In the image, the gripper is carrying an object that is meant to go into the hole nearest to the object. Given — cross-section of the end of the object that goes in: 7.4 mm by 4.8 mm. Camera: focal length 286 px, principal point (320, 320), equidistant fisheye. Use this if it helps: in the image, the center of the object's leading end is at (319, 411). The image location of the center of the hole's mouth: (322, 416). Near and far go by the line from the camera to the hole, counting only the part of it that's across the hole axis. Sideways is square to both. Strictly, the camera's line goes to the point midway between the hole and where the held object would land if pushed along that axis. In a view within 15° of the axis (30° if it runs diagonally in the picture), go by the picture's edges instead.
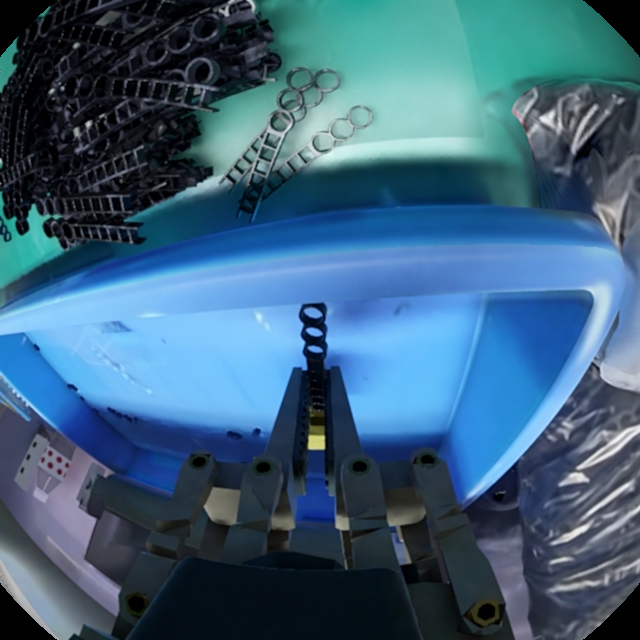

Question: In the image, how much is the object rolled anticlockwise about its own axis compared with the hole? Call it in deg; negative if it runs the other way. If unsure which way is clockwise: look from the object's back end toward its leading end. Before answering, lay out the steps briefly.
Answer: Across its leading end, its midline runs from (312, 410) to (326, 412)
Matched to the hole, that would run from (312, 412) to (326, 411)
So it's rolled about 11° clockwise
Answer: -11

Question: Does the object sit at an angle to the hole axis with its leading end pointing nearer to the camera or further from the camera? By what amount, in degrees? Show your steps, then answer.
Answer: Leading end at (319, 411)
50 mm back along its center line: (314, 341)
If it were straight, that would be at (339, 371)
The difference has a component of 18.6 px further from the camera
At about 2.35 px/mm, that's 18.6 / 2.35 = 7.9 mm
Its back end leans asin(7.9 / 50) = 9° that way, so its leading end points nearer to the camera
Answer: nearer, 9°

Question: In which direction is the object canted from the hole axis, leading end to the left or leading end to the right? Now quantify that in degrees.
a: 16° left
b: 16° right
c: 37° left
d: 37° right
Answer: b

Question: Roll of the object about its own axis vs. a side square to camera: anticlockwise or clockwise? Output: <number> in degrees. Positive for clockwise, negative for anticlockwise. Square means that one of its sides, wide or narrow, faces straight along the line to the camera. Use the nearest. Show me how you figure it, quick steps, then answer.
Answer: Across its leading end, its midline runs from (312, 410) to (326, 412)
Square to the camera, that would run from (312, 412) to (326, 411)
So it's rolled about 12° clockwise
Answer: 12

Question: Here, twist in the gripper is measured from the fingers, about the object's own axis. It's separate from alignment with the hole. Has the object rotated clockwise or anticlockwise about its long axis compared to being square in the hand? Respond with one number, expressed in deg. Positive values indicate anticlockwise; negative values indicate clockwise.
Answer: -9

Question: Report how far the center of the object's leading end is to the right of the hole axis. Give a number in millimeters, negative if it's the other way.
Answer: -2.8

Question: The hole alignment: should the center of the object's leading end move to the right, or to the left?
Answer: right
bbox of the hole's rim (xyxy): [310, 407, 335, 426]
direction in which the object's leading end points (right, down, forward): [0.03, 0.77, 0.63]
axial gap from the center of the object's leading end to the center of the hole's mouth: 2.6 mm
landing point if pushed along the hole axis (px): (318, 413)
